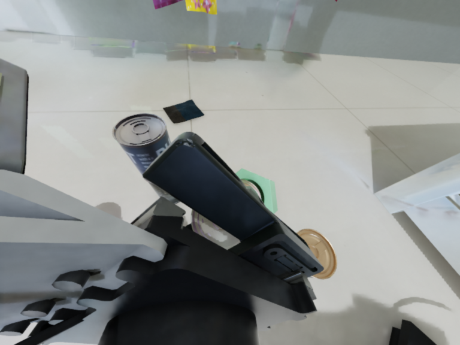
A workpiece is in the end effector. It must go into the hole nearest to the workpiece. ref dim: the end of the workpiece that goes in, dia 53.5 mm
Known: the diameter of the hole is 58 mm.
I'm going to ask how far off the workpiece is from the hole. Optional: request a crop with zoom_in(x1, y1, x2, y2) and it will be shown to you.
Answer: zoom_in(200, 150, 300, 250)
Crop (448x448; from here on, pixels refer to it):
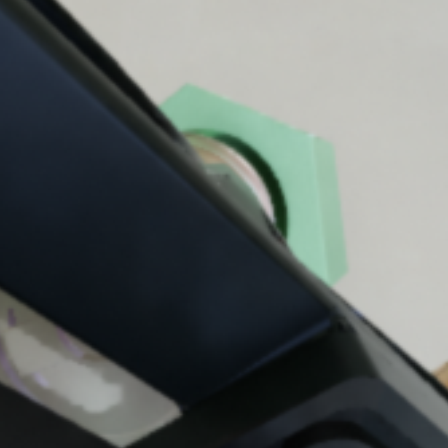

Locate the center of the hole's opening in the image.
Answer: (197, 218)

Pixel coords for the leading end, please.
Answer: (185, 219)

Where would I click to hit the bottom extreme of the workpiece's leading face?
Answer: (204, 305)

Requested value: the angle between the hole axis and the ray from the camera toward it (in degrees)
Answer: 21

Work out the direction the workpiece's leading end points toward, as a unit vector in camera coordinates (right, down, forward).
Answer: [0.31, -0.08, 0.95]

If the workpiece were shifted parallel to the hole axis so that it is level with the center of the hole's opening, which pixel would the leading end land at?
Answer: (199, 217)

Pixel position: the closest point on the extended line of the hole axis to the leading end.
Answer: (183, 220)

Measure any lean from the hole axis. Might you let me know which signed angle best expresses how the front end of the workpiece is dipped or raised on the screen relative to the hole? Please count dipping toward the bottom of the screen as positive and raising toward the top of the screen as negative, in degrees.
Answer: -12°

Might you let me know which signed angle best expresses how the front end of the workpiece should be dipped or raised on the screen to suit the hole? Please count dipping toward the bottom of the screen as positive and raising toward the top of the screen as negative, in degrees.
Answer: +12°

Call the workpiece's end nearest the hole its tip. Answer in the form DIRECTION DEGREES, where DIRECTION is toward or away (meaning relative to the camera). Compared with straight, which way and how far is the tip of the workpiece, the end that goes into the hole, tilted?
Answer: away 5

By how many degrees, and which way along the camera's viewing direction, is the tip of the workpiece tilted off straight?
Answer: 5° away from the camera
